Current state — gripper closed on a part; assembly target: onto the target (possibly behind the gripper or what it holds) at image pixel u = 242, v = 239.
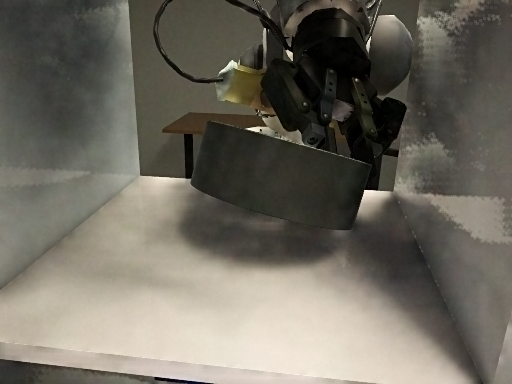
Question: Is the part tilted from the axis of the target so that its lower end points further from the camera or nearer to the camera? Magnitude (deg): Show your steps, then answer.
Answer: If it were straight, the part would be seen about 69° from end-on
It's seen about 83° from end-on
Its rear end leans 83 - 69 = 14° further from the camera, so its lower end points nearer to the camera
Answer: nearer, 14 deg
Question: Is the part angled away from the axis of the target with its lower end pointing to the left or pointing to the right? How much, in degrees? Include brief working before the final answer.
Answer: Lower end at (271, 203)
30 mm back along its center line: (281, 166)
If it were straight, that would be at (272, 166)
The difference has a component of 9.6 px to the right
At about 1.32 px/mm, that's 9.6 / 1.32 = 7.3 mm
Its rear end leans asin(7.3 / 30) = 14° that way, so its lower end points to the left
Answer: left, 14 deg
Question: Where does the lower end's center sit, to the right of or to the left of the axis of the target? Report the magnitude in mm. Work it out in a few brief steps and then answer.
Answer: Lower end at (271, 203), target at (242, 239)
Gap along the axis ≈ 36.7 mm
Pushed straight on, it lands at (269, 246)
Its miss has a component of 27.6 px to the right
Scale that way ≈ 1.23 px/mm
Offset = 27.6 / 1.23 = 22.4 mm
Answer: right, 22.4 mm
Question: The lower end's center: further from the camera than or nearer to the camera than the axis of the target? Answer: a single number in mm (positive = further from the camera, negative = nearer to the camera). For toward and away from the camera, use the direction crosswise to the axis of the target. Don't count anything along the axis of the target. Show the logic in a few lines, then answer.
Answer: Lower end at (271, 203), target at (242, 239)
Gap along the axis ≈ 36.7 mm
Pushed straight on, it lands at (269, 246)
Its miss has a component of 6.3 px nearer to the camera
Scale that way ≈ 0.55 px/mm
Offset = 6.3 / 0.55 = 11.5 mm
Answer: -11.5
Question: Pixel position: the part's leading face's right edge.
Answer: (350, 225)
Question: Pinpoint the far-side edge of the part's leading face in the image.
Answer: (265, 193)
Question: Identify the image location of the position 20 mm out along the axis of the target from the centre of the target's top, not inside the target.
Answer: (242, 217)
